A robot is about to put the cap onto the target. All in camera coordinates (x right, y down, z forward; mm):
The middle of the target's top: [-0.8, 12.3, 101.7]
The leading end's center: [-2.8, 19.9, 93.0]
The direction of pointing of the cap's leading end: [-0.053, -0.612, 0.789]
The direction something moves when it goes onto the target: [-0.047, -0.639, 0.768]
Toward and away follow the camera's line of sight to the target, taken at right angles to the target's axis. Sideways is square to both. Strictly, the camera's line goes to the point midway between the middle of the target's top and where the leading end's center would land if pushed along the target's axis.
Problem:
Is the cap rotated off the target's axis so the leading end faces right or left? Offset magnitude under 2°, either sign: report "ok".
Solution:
ok
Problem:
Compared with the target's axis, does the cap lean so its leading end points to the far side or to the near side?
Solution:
far side
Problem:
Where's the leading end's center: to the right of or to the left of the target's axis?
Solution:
left
